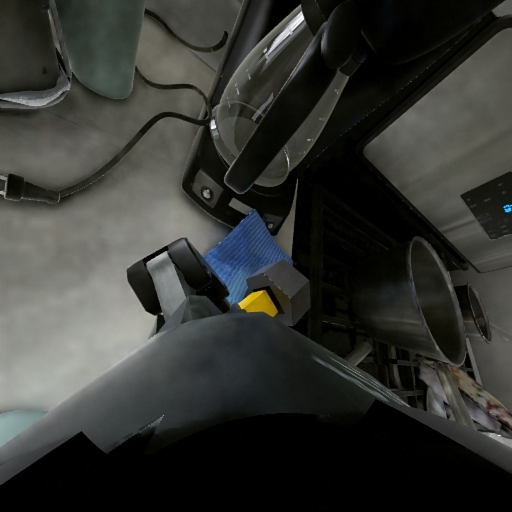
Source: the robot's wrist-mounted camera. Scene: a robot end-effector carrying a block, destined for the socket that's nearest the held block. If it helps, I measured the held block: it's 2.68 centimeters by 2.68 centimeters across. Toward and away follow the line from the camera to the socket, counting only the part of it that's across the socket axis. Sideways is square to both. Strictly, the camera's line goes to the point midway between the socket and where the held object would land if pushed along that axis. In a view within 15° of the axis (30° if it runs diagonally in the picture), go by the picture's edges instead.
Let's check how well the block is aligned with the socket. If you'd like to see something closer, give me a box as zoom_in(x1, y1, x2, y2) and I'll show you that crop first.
zoom_in(240, 270, 340, 370)
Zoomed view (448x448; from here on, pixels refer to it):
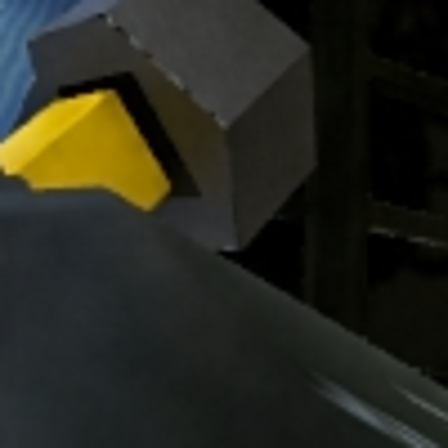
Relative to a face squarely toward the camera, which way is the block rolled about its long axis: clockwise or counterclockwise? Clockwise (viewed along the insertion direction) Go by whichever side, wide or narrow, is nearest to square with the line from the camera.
Clockwise
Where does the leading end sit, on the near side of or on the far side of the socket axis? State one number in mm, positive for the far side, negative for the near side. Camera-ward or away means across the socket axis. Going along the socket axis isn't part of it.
+5.4
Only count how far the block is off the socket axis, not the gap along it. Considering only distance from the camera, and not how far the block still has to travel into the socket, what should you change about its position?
Move it closer to the camera
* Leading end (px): (111, 142)
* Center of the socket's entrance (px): (124, 139)
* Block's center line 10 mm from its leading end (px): (82, 167)
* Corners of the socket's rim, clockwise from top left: (55, 88), (131, 70), (204, 198), (119, 199)
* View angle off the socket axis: 59 degrees
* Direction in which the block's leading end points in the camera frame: [0.69, -0.43, 0.59]
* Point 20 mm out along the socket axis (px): (65, 191)
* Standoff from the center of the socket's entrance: 0.1 mm
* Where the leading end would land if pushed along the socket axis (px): (111, 142)
